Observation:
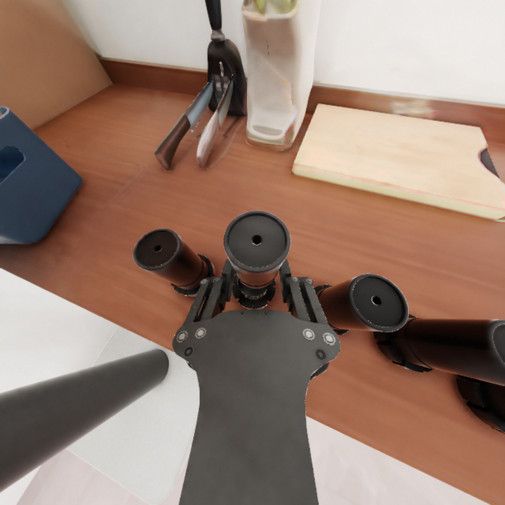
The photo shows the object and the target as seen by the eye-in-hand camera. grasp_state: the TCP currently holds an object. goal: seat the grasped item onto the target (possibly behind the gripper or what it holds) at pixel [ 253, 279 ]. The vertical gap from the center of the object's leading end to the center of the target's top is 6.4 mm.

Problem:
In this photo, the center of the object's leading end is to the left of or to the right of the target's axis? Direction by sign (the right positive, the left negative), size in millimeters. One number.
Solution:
+2.6

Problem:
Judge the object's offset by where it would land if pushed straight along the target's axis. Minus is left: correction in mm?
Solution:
-2.6 mm

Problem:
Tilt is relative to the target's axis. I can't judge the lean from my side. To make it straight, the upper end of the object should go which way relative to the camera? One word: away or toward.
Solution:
away

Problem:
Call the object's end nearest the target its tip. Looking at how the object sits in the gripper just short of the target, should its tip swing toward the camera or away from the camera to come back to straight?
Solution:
Its tip should swing 5° toward the camera.

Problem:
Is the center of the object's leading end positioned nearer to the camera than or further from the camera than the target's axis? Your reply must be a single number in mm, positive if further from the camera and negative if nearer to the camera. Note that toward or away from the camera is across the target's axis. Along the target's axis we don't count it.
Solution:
+10.5

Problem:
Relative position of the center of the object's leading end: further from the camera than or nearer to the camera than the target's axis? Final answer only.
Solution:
Further

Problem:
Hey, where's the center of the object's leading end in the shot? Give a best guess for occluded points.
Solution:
x=256, y=268

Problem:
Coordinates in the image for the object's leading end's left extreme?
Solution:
x=235, y=268

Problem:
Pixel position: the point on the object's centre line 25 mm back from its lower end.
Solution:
x=256, y=261

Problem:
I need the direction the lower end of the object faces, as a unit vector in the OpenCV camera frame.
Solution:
[0.02, 0.33, 0.94]

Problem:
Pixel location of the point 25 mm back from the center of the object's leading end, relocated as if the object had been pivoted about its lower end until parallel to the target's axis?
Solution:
x=256, y=259

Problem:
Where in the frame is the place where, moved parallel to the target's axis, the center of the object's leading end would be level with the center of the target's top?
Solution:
x=256, y=269
